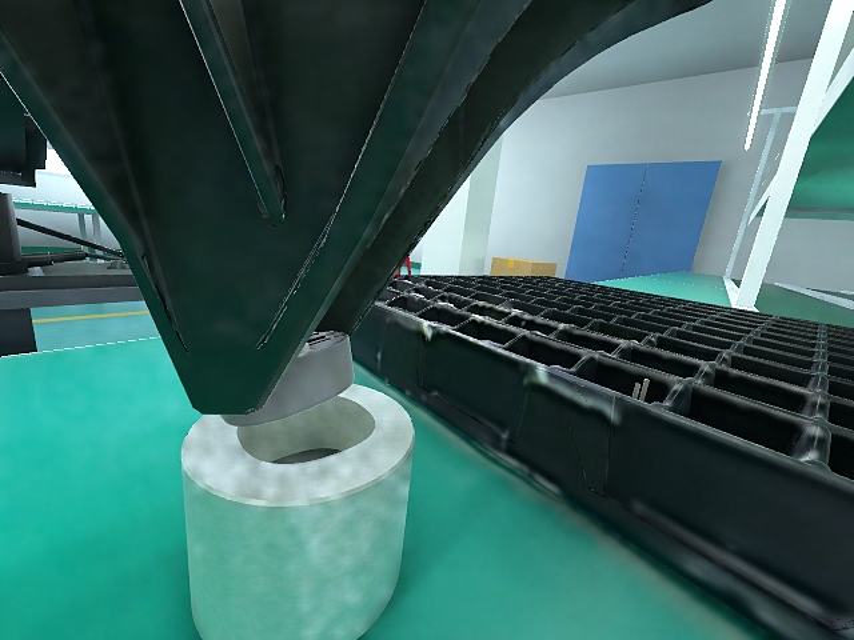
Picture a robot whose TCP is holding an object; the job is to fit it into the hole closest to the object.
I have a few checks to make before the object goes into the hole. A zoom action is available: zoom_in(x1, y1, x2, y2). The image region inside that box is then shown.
zoom_in(80, 290, 370, 580)
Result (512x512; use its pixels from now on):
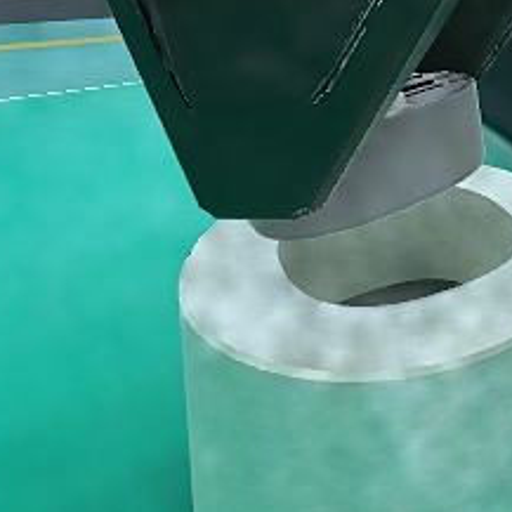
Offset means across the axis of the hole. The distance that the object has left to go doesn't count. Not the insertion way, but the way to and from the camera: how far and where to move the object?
1 mm farther from the camera
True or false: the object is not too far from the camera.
True
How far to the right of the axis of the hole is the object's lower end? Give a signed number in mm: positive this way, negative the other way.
-4
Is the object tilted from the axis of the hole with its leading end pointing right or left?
right
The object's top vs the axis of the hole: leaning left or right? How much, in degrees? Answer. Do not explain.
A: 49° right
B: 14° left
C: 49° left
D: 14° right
B
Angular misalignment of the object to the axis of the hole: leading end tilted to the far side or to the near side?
near side
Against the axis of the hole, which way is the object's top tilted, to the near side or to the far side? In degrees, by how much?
far side, 8°
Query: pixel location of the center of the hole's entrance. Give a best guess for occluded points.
[406, 235]
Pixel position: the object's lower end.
[374, 187]
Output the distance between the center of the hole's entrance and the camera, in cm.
8.5 cm
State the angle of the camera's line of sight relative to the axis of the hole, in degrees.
59°
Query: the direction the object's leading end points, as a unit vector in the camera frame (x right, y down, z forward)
[0.17, 0.97, 0.19]
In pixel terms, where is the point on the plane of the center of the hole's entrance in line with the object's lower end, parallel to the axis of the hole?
[373, 242]
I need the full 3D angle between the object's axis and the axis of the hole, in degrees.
16°
